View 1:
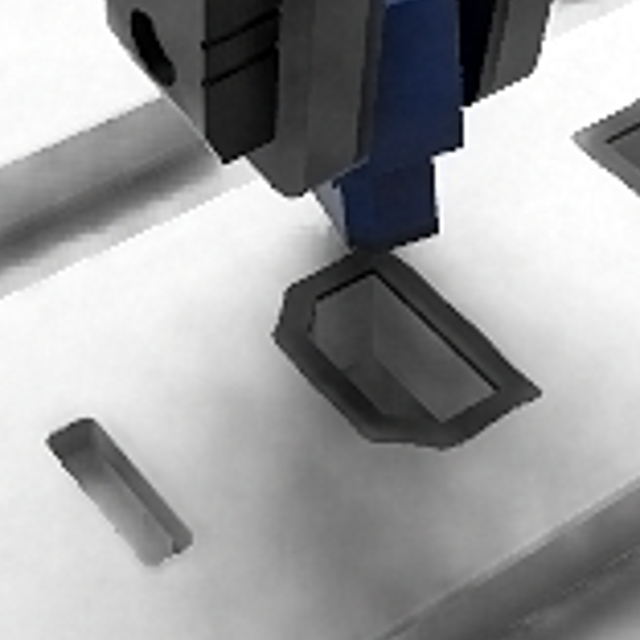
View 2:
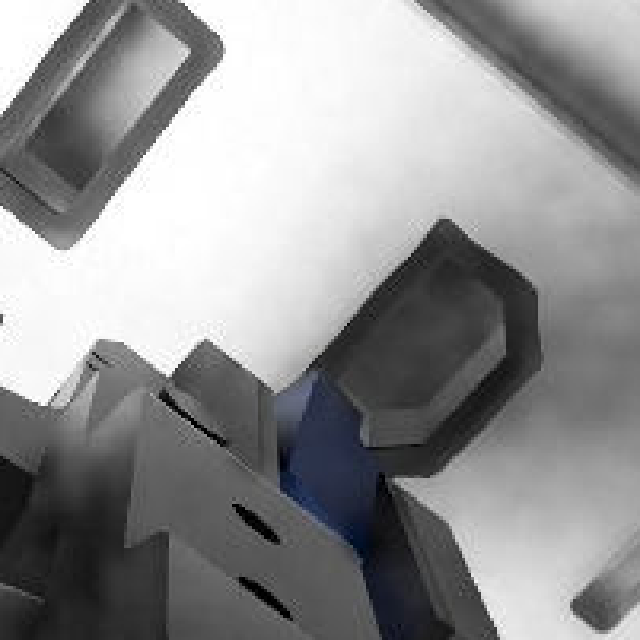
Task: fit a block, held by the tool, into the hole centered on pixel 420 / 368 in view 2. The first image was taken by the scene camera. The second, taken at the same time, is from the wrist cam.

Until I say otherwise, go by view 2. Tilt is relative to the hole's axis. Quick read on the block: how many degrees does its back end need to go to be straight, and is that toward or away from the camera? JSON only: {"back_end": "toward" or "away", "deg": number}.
{"back_end": "toward", "deg": 6.5}
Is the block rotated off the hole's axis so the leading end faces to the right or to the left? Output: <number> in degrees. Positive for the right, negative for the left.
1.9
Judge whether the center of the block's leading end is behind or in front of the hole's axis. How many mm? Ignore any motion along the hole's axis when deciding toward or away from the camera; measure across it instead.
7 mm behind
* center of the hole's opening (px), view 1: (390, 348)
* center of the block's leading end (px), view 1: (363, 195)
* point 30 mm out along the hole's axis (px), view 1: (397, 82)
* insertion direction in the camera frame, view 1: [-0.03, 0.71, 0.70]
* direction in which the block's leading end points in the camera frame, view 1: [0.07, 0.76, 0.65]
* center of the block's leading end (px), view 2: (275, 445)
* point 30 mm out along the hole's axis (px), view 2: (414, 487)
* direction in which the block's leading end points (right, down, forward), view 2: [0.20, -0.40, 0.89]
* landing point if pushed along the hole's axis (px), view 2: (280, 424)
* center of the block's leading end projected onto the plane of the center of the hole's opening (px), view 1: (362, 241)
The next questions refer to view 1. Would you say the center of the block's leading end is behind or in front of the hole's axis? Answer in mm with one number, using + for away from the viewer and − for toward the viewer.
13
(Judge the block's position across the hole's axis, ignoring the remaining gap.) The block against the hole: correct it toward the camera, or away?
toward the camera
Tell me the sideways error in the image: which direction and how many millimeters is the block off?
Left, 3 mm
